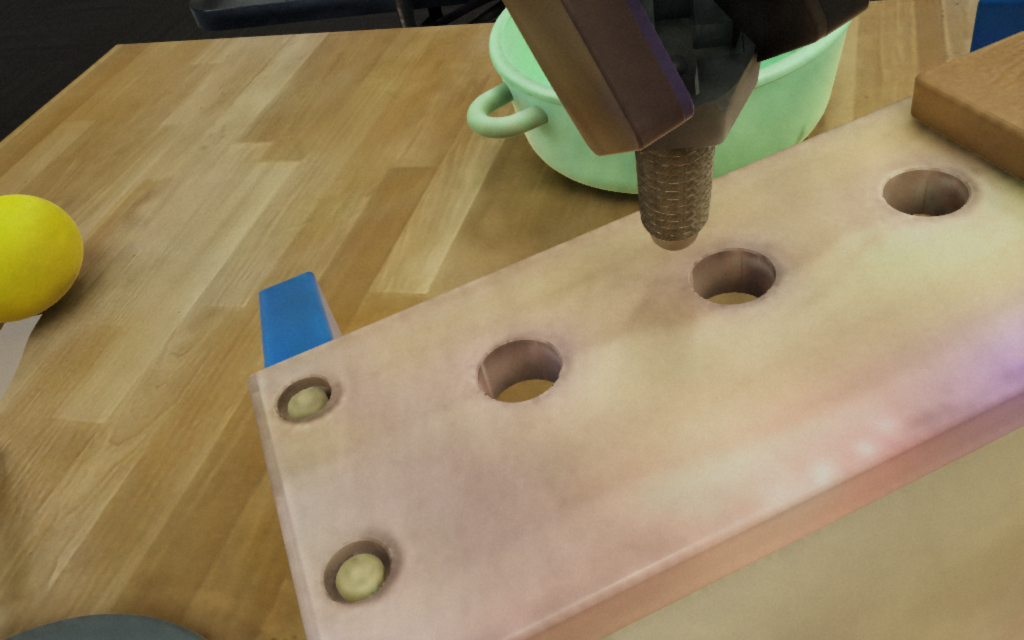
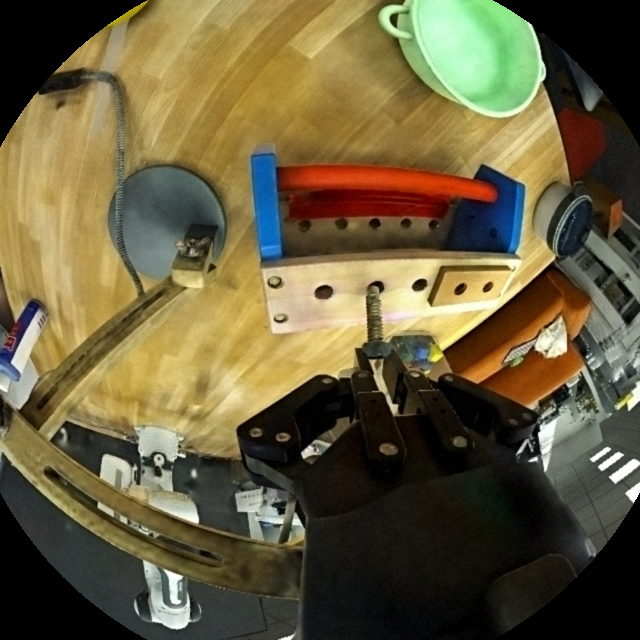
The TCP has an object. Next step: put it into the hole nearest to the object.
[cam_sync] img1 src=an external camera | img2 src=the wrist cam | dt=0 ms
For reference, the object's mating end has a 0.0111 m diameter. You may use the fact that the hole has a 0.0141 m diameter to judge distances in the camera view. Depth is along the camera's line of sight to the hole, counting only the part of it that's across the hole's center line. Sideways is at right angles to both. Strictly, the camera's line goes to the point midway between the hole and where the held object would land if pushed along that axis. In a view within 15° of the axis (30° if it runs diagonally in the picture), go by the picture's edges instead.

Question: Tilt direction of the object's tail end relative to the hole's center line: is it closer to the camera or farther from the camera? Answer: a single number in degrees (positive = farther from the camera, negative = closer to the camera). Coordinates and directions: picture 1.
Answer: -26
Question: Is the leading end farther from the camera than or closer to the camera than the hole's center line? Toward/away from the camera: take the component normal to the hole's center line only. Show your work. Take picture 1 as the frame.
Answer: Picture 1: leading end at [674, 230], hole at [731, 275]
Picture 2: leading end at [372, 287], hole at [375, 288]
Let g be the gap along the axis, d the offset away from picture 1's camera, and s the offset to the right in picture 1
s ≈ -9.2 mm
In picture 1 it looks 8.1 mm out along the axis: 0.75 g + 0.66 d + 0.03 s = 8.1
In picture 2 it looks -1.1 mm out along the axis: 0.73 g - 0.37 d + 0.58 s = -1.1
Solving: g = 7.8 mm, d = 3.9 mm
Final answer: Farther
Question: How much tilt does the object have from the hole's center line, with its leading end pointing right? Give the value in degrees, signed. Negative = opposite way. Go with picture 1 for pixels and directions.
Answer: -3
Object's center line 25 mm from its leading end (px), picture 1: [674, 156]
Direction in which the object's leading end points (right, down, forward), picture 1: [0.17, 0.34, 0.93]
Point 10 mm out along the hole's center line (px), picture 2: [379, 297]
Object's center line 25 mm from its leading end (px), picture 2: [374, 320]
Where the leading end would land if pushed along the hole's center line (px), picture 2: [369, 281]
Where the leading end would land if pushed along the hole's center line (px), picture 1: [677, 264]
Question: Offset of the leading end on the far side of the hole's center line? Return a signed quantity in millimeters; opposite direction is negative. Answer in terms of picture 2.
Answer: -9.9
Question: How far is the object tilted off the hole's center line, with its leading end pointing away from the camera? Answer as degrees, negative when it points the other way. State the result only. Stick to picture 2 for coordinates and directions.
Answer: -17
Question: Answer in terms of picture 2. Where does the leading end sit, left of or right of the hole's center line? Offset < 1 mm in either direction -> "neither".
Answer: Left
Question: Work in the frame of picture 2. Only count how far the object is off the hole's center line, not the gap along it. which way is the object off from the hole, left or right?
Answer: left
